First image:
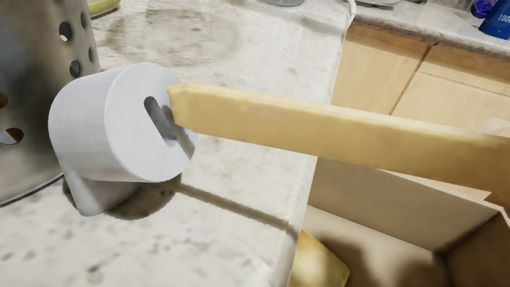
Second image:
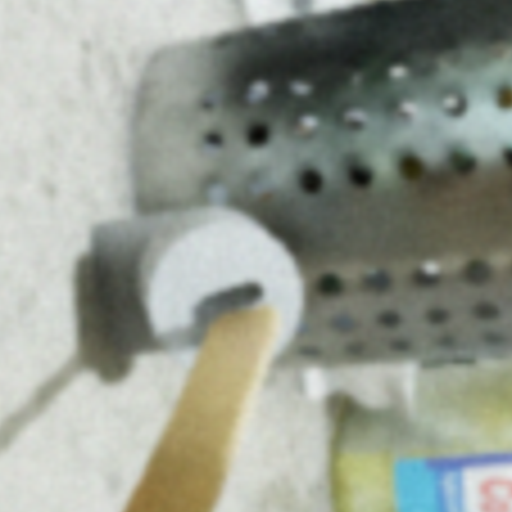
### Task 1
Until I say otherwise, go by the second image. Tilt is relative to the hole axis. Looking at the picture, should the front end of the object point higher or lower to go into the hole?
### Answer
lower
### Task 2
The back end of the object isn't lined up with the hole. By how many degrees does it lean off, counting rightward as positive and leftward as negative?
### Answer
-16°
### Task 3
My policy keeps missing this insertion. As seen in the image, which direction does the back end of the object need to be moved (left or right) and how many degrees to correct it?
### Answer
Right, 16 degrees
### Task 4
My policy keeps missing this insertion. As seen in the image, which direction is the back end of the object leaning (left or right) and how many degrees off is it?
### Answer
Left, 16 degrees
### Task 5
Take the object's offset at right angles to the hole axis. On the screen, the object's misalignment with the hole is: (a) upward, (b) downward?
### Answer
(b) downward
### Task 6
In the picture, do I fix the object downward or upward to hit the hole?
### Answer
Fix it upward in the picture.
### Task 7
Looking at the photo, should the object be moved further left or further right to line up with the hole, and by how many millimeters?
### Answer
Further left, 5.6 mm
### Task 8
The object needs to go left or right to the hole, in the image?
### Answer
Left
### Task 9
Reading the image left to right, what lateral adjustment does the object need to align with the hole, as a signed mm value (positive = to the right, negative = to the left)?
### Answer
-5.6 mm
